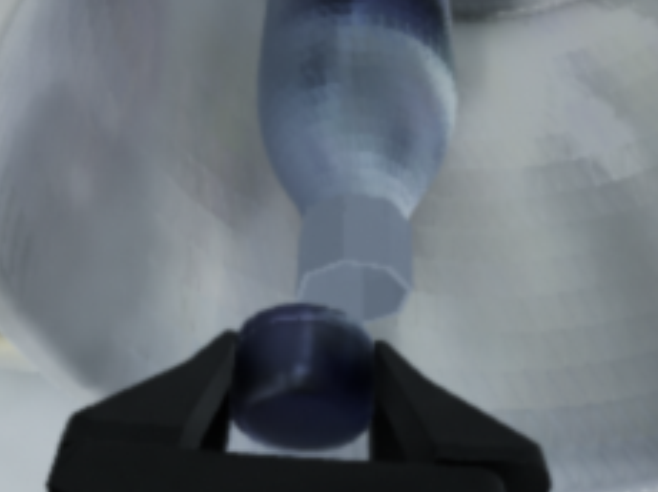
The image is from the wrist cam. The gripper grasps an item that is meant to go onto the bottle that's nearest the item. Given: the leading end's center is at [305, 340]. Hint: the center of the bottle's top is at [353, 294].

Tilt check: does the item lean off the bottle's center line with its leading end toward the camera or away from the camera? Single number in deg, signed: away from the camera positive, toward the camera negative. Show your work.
If it were straight, the item would be seen about 60° from end-on
It's seen about 54° from end-on
Its back end leans 60 - 54 = 6° toward the camera, so its leading end points away from the camera
Final answer: 6
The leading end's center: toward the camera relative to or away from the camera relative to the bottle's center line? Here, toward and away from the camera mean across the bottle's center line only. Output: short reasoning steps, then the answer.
Leading end at [305, 340], bottle at [353, 294]
Gap along the axis ≈ 9.4 mm
Pushed straight on, it lands at [306, 308]
Its miss has a component of 15.3 px away from the camera
Scale that way ≈ 2.17 px/mm
Offset = 15.3 / 2.17 = 7.1 mm
Final answer: Away
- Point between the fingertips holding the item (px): [304, 357]
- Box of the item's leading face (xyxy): [238, 298, 371, 377]
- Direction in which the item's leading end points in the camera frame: [0.02, -0.81, 0.58]
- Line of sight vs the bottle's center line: 57°
